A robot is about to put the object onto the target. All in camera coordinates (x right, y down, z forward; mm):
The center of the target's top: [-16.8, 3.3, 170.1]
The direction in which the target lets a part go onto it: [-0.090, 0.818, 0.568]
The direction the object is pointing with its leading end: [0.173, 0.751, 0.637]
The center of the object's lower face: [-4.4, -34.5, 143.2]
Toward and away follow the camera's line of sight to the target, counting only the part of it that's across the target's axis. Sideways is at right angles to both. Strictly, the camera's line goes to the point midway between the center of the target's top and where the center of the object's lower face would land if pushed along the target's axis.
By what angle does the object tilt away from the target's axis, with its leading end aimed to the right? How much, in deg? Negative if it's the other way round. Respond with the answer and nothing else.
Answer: 15
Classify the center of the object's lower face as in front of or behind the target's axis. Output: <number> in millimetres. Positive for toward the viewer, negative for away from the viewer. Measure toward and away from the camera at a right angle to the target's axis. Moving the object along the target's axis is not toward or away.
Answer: 1
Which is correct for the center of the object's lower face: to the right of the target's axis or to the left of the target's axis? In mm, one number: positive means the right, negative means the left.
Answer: 8
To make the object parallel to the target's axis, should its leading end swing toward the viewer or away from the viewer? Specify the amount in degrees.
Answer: toward, 5 degrees
